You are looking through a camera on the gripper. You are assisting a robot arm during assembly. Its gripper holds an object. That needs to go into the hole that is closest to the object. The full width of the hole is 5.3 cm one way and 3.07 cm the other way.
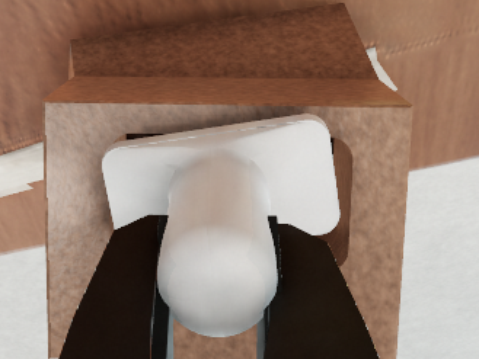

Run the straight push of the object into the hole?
Not yet. Tilt the object's tail end 5° to the near side, pivoting on its leading end. Roll it 10° clockwise, as seen from its tail end. Move the object 2 mm right and 5 mm to the far side. Then guide it straight in.
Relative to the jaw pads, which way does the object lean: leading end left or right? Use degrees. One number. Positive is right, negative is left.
1
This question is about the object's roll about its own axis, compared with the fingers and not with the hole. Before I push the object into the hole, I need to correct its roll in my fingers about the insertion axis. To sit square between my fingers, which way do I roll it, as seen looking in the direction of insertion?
Clockwise
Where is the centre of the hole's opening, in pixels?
(227,202)
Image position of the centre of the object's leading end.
(219,182)
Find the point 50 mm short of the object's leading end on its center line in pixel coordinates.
(216,287)
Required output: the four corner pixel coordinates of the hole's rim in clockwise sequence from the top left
(109,132), (354,137), (347,273), (110,263)
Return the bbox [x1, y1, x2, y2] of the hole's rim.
[109, 132, 354, 273]
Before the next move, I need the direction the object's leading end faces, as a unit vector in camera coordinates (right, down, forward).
[0.13, -0.28, 0.95]
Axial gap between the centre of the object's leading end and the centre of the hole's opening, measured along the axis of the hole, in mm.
2 mm
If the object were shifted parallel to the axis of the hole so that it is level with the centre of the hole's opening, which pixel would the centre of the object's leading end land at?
(219,180)
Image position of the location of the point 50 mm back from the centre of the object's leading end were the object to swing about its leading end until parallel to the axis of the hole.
(216,262)
